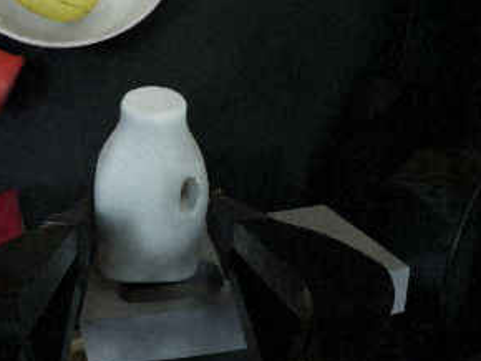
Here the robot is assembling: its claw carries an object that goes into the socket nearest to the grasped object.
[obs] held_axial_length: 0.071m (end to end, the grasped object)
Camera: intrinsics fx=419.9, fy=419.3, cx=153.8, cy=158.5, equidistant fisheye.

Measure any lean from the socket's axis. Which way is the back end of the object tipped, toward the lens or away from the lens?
Toward the lens
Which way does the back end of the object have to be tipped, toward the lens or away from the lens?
Away from the lens
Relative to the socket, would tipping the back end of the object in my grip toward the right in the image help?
No
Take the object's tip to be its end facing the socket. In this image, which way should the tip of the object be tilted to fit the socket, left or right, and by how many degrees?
Right, 7 degrees
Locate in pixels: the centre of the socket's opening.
(170, 280)
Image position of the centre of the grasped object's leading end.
(148, 254)
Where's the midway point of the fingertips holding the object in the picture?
(149, 202)
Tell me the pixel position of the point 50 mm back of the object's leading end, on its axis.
(151, 155)
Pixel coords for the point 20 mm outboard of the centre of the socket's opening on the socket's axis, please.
(165, 236)
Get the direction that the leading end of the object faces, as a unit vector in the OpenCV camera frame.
[-0.03, 0.81, 0.59]
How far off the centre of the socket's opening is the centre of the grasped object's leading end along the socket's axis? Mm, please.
12.6 mm
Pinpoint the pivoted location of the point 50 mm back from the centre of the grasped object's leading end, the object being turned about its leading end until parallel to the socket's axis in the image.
(133, 133)
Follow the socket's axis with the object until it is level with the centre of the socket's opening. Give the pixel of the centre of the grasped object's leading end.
(152, 281)
